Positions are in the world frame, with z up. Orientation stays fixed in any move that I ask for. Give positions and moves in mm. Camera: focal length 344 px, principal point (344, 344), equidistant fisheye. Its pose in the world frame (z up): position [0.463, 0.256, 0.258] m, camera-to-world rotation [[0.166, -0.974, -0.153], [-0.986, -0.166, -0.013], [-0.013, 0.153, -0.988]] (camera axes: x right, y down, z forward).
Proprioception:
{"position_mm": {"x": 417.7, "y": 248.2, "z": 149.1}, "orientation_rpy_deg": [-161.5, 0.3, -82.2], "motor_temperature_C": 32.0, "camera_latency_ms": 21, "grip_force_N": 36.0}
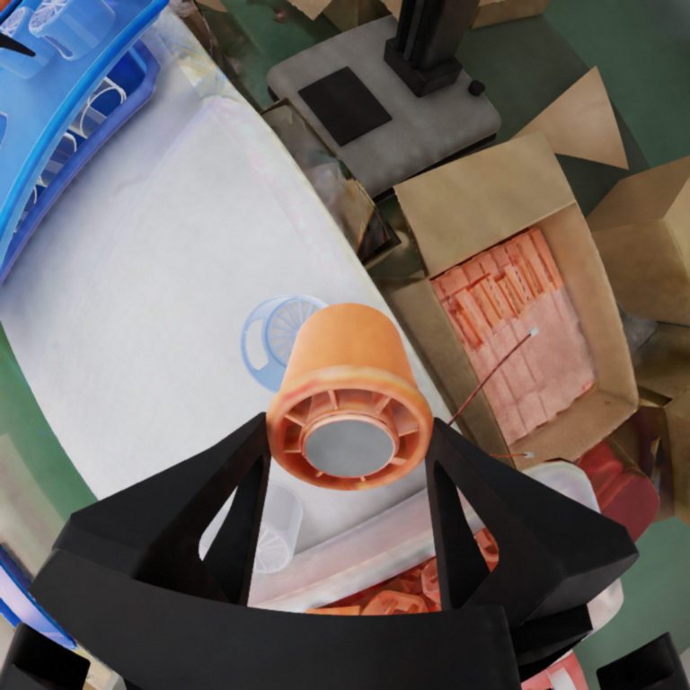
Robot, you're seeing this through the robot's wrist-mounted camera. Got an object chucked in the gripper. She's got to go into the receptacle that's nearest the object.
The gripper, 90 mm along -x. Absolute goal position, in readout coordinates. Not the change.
{"x": 327.7, "y": 248.2, "z": 149.1}

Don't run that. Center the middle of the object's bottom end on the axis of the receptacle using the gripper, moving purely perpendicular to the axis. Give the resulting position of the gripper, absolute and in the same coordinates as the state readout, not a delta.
{"x": 410.4, "y": 279.7, "z": 149.1}
